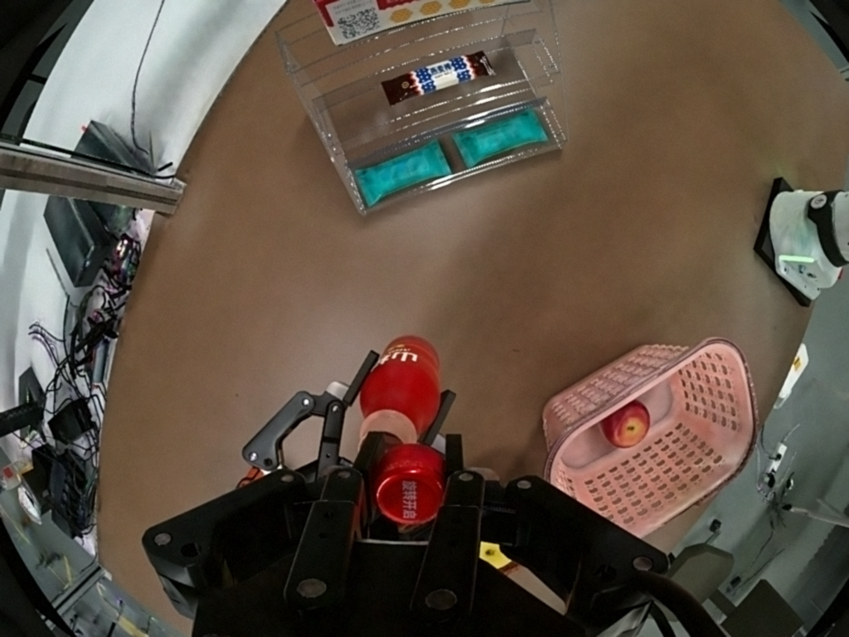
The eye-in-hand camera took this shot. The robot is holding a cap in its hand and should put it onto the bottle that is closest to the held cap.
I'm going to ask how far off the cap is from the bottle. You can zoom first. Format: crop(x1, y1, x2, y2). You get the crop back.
crop(300, 360, 520, 580)
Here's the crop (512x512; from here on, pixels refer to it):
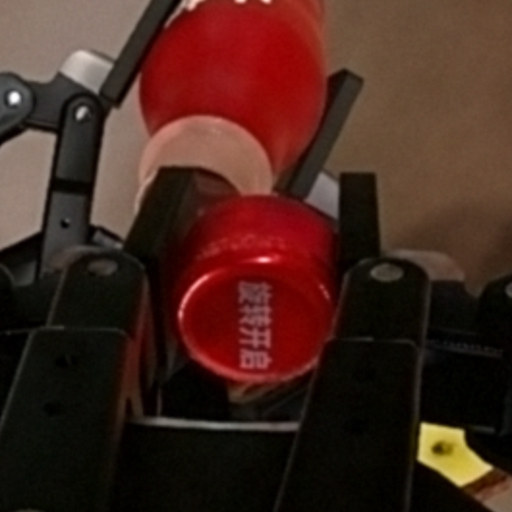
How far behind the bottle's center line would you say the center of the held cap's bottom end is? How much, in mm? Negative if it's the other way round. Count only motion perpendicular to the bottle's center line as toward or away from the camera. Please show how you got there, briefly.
Leading end at [262, 260], bottle at [193, 216]
Gap along the axis ≈ 18.1 mm
Pushed straight on, it lands at [269, 214]
Its miss has a component of 20.7 px toward the viewer
Scale that way ≈ 4.43 px/mm
Offset = 20.7 / 4.43 = 4.7 mm
=> -4.7
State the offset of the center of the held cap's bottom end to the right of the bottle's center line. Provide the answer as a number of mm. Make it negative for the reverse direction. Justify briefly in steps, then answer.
Leading end at [262, 260], bottle at [193, 216]
Gap along the axis ≈ 18.1 mm
Pushed straight on, it lands at [269, 214]
Its miss has a component of 74.0 px to the right
Scale that way ≈ 5.15 px/mm
Offset = 74.0 / 5.15 = 14.4 mm
=> 14.4
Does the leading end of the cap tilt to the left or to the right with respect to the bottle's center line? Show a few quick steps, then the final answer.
Leading end at [262, 260]
10 mm back along its center line: [258, 293]
If it were straight, that would be at [257, 290]
The difference has a component of 1.9 px to the right
At about 6.07 px/mm, that's 1.9 / 6.07 = 0.3 mm
Its tail end leans asin(0.3 / 10) = 2° that way, so its leading end points to the left
=> left
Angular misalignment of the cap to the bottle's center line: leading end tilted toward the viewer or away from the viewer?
toward
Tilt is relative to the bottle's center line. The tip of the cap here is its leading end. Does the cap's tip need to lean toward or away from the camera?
It needs to lean away from the camera.
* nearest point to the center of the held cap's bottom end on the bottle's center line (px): [177, 261]
